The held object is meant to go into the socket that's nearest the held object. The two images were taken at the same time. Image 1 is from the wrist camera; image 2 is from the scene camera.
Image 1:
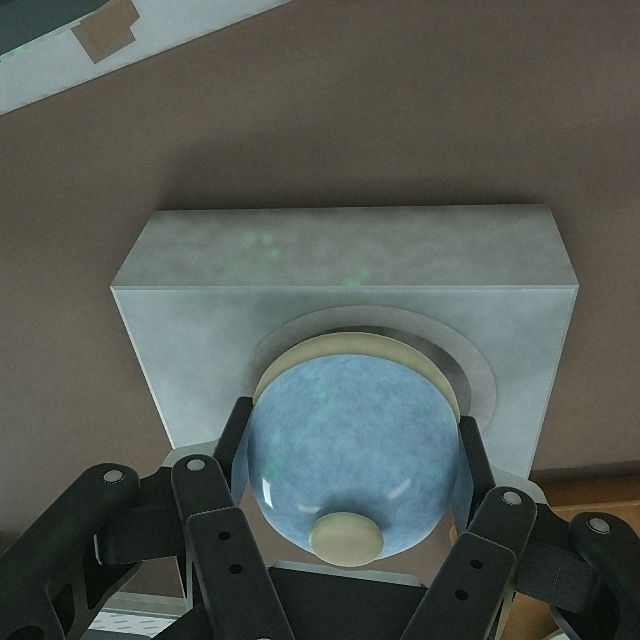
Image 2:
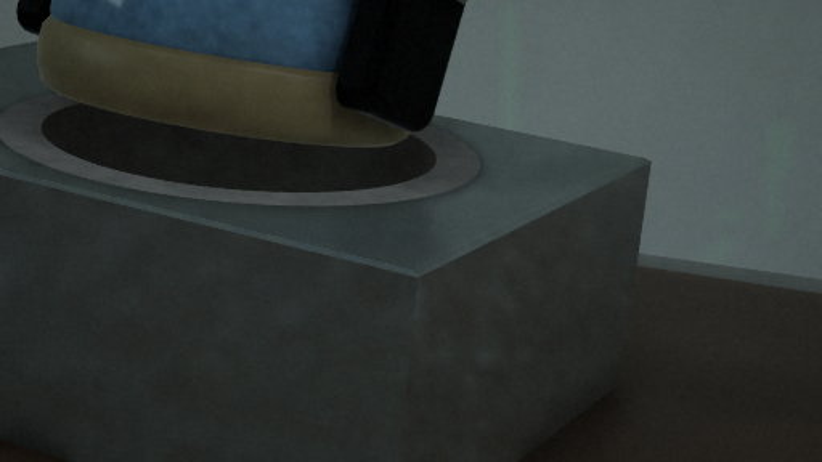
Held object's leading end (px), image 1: (354, 409)
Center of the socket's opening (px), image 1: (367, 401)
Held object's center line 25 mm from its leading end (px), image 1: (350, 468)
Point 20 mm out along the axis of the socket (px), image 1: (364, 451)
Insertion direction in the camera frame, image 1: [0.10, -0.66, 0.75]
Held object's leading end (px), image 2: (225, 111)
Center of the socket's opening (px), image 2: (241, 139)
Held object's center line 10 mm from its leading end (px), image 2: (234, 53)
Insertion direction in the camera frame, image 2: [-0.10, 0.96, 0.27]
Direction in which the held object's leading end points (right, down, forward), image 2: [-0.17, 0.97, 0.16]
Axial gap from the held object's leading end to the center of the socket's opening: 4.0 mm
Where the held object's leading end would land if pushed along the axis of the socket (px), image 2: (223, 134)
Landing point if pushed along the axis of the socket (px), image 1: (355, 400)

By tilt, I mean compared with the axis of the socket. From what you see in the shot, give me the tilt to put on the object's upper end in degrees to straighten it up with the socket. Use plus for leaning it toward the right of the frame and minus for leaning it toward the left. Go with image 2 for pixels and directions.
-4.2°

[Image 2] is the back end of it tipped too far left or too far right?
right

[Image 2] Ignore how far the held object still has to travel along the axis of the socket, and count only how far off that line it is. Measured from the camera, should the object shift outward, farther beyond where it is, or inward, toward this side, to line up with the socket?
Inward

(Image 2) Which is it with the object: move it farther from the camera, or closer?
Move it closer to the camera, 2.3 mm.

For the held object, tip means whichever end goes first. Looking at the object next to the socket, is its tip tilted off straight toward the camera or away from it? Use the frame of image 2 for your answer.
Its tip is tilted off toward the camera.

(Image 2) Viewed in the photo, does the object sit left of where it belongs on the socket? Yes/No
Yes
